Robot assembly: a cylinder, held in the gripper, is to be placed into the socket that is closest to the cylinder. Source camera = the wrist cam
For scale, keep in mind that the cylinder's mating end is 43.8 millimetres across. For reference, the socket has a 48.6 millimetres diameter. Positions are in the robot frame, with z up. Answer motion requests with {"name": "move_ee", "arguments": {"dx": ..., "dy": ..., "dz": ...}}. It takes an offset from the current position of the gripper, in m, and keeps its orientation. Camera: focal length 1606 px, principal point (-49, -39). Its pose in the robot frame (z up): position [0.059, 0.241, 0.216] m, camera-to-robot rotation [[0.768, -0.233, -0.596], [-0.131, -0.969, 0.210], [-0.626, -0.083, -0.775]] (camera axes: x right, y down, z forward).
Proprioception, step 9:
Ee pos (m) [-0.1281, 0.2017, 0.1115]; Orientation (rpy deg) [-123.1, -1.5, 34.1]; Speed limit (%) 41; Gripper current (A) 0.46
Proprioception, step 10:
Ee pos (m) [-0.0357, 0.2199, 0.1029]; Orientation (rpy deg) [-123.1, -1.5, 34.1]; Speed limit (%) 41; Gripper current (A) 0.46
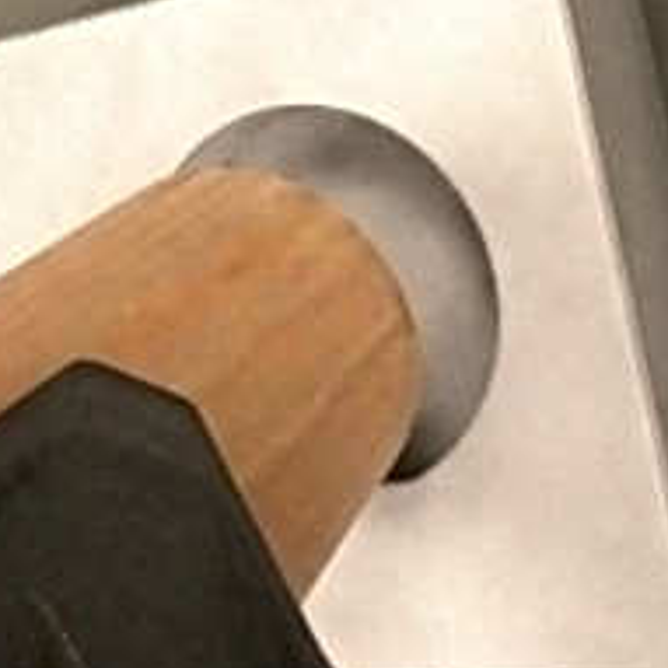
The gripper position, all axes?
[-0.0357, 0.2199, 0.1029]
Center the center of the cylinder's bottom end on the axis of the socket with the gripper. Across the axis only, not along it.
{"name": "move_ee", "arguments": {"dx": 0.0051, "dy": 0.0040, "dz": 0.0000}}
